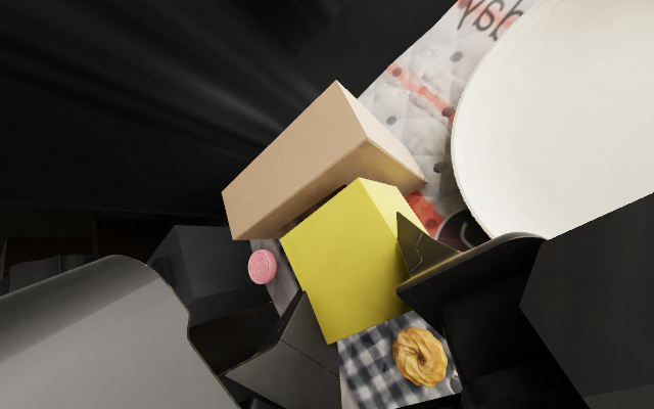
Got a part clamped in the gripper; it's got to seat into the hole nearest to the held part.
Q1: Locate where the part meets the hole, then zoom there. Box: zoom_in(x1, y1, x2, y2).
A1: zoom_in(140, 20, 470, 350)
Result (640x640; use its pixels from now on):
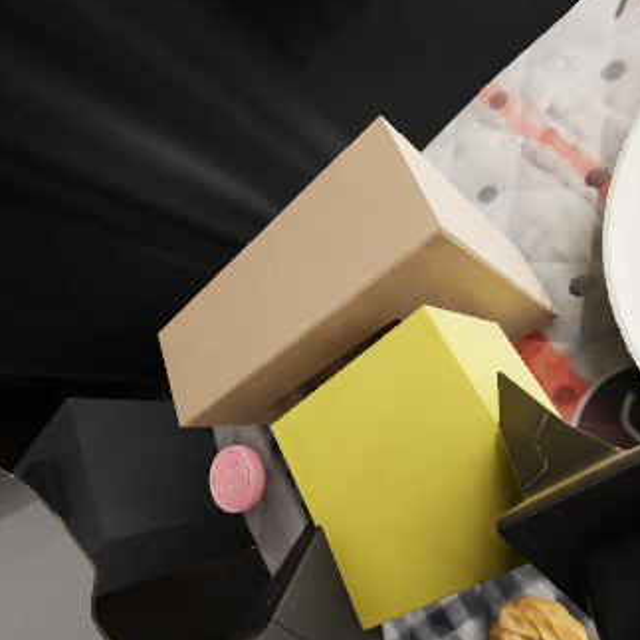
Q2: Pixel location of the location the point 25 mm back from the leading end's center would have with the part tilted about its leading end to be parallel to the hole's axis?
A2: x=424, y=443
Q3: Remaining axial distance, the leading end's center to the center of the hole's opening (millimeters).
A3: 8 mm
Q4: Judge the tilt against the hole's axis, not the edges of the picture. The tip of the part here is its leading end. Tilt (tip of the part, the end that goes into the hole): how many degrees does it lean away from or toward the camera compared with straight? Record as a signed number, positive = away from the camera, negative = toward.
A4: -3.1°
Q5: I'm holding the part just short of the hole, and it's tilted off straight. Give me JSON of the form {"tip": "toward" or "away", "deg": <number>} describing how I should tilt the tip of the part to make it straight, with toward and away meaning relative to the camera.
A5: {"tip": "away", "deg": 3.1}
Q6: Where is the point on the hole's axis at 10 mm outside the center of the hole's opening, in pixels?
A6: x=386, y=399
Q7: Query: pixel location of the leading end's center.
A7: x=392, y=369
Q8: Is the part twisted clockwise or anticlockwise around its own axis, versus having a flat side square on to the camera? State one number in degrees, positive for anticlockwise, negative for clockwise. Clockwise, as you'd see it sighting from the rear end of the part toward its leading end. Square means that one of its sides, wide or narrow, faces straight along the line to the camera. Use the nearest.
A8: 24.8
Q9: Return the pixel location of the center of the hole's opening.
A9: x=375, y=374
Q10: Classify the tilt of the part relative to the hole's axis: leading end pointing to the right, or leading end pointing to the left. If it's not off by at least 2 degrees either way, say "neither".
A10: left
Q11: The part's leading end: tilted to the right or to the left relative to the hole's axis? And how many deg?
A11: left, 6.2 degrees
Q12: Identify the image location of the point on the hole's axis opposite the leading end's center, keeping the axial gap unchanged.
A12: x=383, y=393
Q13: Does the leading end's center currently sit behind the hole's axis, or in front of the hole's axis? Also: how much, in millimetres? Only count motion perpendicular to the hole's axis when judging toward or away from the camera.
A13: Unclear from this view: somewhere between 31 mm in front and 20 mm in front. A closer look or another angle would help.
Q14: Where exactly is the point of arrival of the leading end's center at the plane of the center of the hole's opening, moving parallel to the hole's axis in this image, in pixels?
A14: x=383, y=348
